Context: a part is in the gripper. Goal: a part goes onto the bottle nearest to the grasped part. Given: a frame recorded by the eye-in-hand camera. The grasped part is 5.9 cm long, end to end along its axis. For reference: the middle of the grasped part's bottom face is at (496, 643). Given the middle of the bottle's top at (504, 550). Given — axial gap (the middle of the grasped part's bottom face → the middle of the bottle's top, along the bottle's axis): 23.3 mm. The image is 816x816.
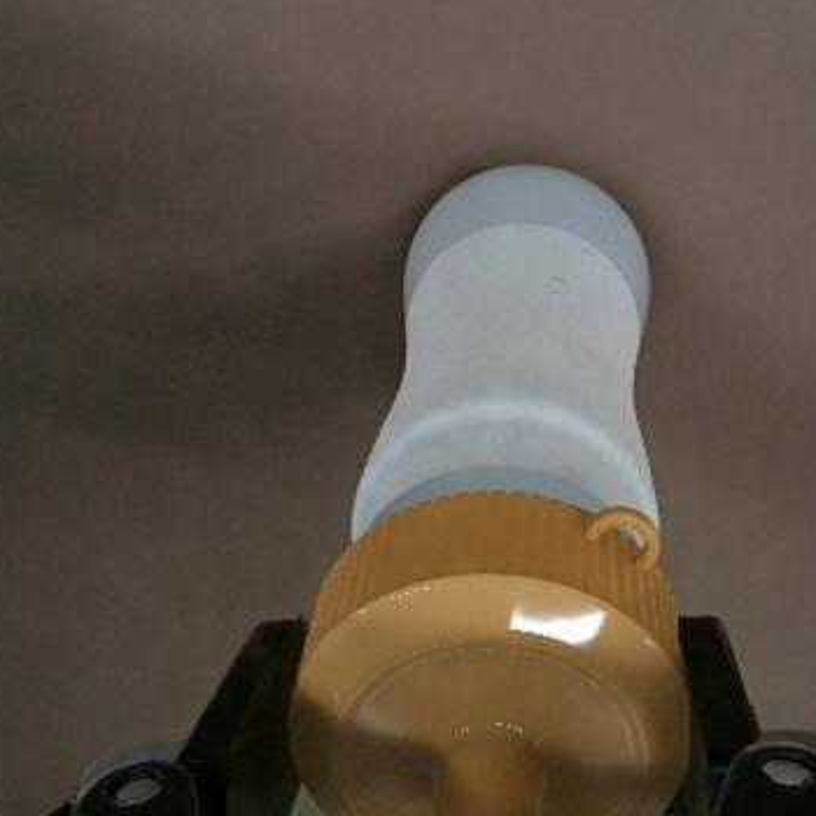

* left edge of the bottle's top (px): (353, 538)
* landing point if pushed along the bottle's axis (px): (505, 550)

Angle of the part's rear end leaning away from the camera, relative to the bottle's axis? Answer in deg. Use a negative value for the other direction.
4
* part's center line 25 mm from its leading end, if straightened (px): (485, 778)
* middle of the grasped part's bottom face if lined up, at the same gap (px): (495, 643)
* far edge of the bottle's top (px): (493, 674)

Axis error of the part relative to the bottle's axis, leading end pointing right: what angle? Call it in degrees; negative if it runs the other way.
-1
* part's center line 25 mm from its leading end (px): (488, 788)
